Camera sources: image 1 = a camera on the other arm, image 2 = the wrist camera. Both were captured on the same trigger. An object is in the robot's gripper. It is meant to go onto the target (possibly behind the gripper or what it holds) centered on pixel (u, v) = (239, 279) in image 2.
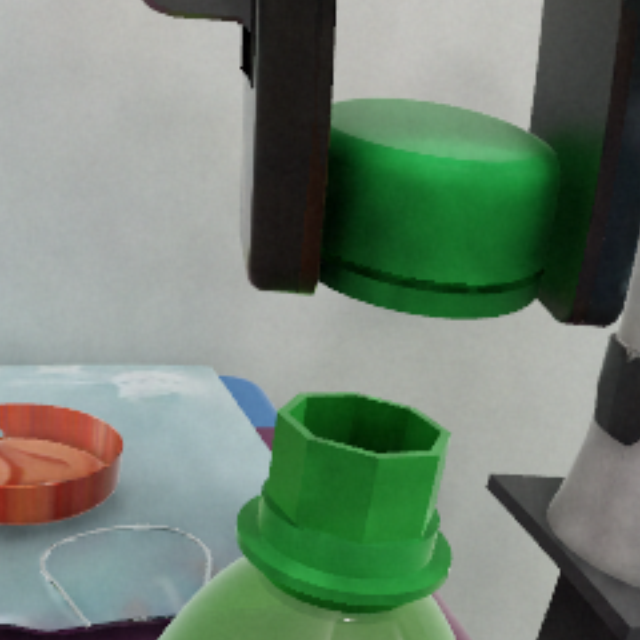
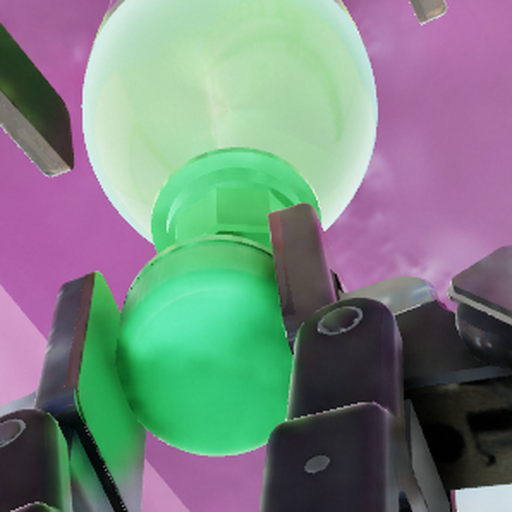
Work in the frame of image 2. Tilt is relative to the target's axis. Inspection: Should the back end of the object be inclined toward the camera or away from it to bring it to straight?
The back end should be inclined 14° away from the camera.
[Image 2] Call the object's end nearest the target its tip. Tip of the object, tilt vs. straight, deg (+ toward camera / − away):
-14°
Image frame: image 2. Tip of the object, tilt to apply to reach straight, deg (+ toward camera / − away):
14°
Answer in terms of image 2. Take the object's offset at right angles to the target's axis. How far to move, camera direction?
9 mm away from the camera.
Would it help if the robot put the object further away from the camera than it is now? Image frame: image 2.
Yes
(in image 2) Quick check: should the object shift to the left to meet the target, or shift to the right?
It should shift to the right.
